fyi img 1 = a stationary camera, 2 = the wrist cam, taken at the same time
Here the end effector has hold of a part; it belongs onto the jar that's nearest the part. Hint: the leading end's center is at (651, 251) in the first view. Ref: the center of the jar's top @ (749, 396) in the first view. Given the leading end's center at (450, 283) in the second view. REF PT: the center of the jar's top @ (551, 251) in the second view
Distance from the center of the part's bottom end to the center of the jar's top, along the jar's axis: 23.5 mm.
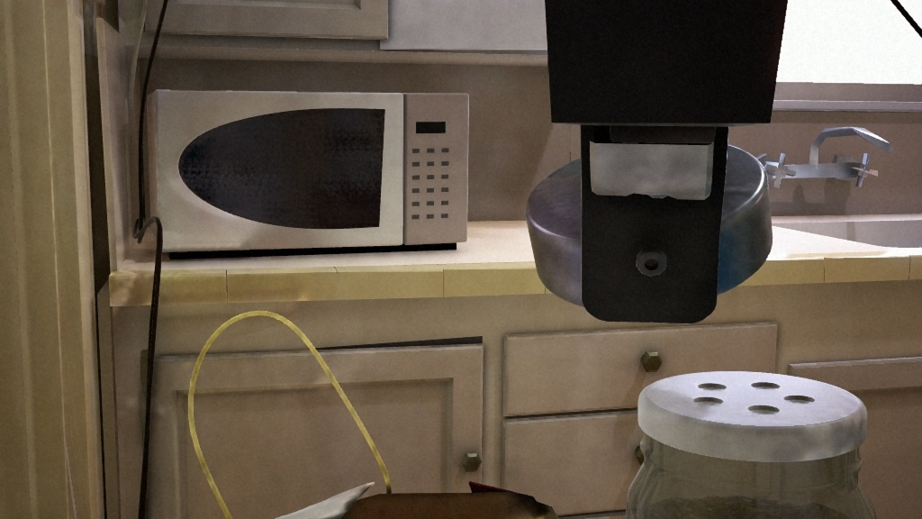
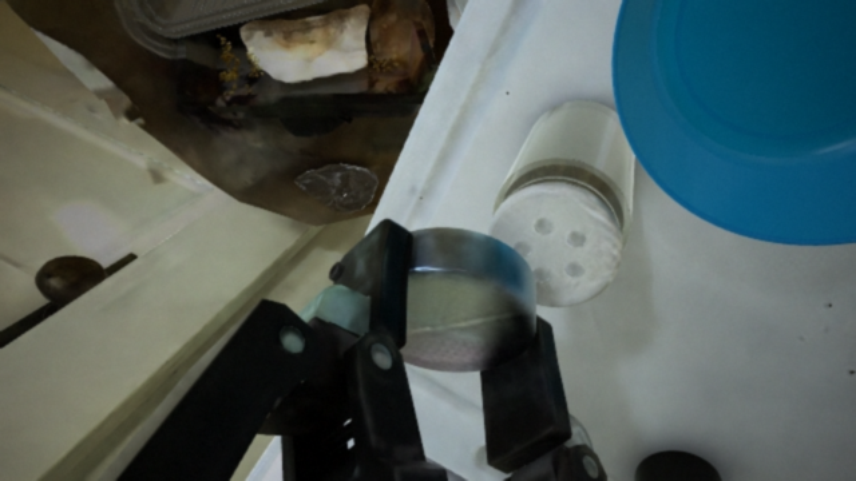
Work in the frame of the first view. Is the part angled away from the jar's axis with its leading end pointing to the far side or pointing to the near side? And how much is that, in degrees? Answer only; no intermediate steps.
far side, 22°
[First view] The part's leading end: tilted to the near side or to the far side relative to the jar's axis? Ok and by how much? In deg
far side, 22°
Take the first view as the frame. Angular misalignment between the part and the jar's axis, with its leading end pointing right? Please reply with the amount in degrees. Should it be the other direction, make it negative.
7
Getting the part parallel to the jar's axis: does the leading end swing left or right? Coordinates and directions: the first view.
left
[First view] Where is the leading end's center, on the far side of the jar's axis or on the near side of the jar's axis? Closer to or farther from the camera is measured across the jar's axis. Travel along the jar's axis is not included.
far side
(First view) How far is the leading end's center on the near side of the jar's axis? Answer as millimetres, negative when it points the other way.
-15.2
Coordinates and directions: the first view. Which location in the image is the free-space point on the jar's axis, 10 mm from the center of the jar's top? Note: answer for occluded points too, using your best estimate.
(750, 340)
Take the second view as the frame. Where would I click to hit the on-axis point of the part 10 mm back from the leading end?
(447, 314)
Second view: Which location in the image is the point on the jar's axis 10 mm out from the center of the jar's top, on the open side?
(546, 268)
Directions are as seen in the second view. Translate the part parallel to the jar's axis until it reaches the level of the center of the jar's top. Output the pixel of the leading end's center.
(471, 244)
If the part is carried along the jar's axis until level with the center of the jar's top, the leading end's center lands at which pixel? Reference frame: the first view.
(651, 371)
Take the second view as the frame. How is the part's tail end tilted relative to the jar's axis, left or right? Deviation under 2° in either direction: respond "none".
right
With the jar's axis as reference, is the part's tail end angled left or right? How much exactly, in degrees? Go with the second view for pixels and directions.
right, 15°
